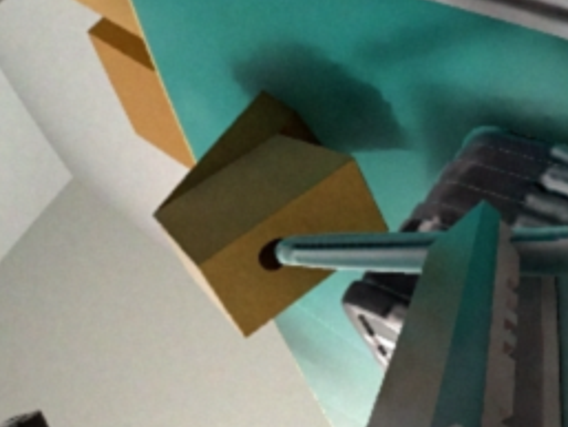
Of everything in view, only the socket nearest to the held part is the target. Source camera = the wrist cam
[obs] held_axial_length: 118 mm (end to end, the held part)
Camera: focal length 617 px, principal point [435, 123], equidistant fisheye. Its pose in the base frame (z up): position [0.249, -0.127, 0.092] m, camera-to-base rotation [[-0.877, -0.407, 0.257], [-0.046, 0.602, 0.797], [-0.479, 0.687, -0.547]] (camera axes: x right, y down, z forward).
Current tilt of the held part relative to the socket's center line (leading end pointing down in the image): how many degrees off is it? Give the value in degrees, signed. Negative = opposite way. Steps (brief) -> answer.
Leading end at [284, 248]
50 mm back along its center line: [436, 251]
If it were straight, that would be at [411, 331]
The difference has a component of 66.9 px up in the image
At about 5.59 px/mm, that's 66.9 / 5.59 = 12.0 mm
Its tail end leans asin(12.0 / 50) = 14° that way, so its leading end points down in the image
Final answer: +14

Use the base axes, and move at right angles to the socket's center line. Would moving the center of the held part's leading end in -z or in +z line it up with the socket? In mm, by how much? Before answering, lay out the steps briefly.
Move right ≈ 1.3 mm, along [-0.51, 0.40, -0.76]
Move down in the image ≈ 4.6 mm, along [-0.37, 0.70, 0.61]
z: 1.3 × -0.76 + 4.6 × 0.61 = 1.8 mm
Final answer: 1.8 mm +z

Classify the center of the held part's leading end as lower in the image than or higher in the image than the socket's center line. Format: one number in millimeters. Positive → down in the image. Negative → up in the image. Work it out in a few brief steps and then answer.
Leading end at [284, 248], socket at [274, 254]
Gap along the axis ≈ 10.2 mm
Pushed straight in, it lands at [267, 237]
Its miss has a component of 17.8 px up in the image
Scale that way ≈ 3.89 px/mm
Offset = 17.8 / 3.89 = 4.6 mm
Final answer: -4.6

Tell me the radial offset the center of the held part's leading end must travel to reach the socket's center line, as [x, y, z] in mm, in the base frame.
[-2.4, 3.7, 1.8]

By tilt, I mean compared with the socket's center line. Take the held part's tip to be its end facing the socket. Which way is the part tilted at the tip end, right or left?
Left

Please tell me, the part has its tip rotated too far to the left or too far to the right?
Too far to the left.

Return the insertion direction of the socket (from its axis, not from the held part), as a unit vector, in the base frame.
[0.78, 0.59, -0.21]

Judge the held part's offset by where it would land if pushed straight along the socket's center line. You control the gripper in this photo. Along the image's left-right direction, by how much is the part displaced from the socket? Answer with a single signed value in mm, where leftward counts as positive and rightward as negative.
+1.3 mm

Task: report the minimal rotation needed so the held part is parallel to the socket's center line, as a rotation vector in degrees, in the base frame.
[-10, 11, -6]

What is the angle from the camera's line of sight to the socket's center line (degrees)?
29

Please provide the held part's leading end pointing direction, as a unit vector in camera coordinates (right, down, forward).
[-0.69, 0.15, 0.71]

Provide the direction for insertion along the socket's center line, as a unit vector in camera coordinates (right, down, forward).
[-0.61, -0.10, 0.79]
